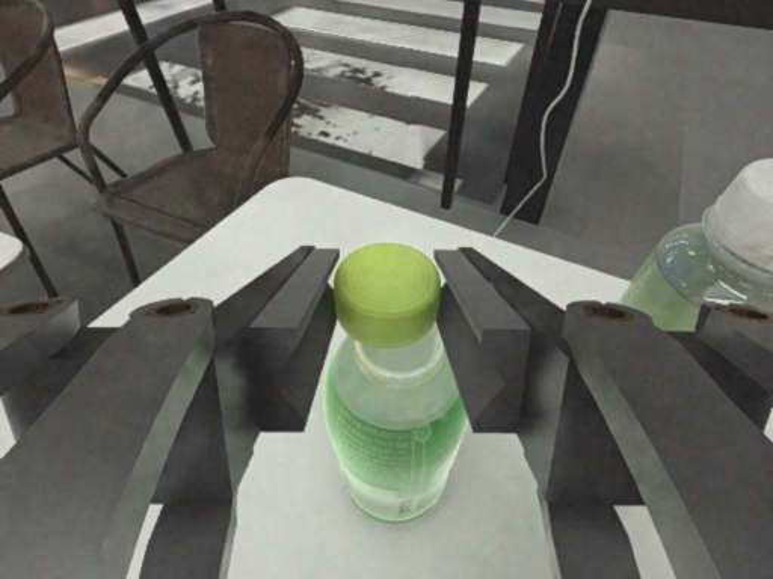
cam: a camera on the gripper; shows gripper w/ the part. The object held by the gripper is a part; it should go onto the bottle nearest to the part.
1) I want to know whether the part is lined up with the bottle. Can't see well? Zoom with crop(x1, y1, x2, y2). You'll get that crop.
crop(310, 190, 530, 410)
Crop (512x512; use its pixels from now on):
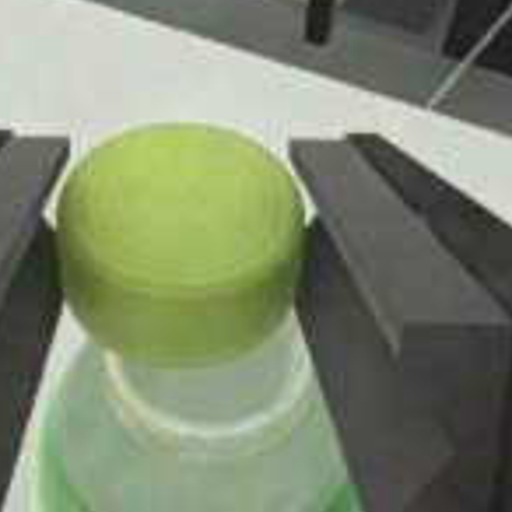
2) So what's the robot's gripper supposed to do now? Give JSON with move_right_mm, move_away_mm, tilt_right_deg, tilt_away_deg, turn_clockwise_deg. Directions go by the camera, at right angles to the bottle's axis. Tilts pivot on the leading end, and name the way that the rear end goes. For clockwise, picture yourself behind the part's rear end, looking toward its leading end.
{"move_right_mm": 4.1, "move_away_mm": 2.2, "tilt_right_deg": 0, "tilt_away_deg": -2, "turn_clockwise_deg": 0}
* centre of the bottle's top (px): [210, 298]
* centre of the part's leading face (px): [179, 270]
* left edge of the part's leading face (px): [61, 267]
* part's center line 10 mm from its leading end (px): [180, 216]
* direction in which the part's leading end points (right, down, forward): [0.00, 0.68, 0.73]
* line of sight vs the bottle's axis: 37°
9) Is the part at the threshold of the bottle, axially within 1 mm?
no
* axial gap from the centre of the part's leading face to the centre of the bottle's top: 9 mm
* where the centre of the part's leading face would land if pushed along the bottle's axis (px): [179, 310]
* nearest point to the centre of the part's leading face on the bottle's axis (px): [212, 258]
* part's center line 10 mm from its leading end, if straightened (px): [179, 218]
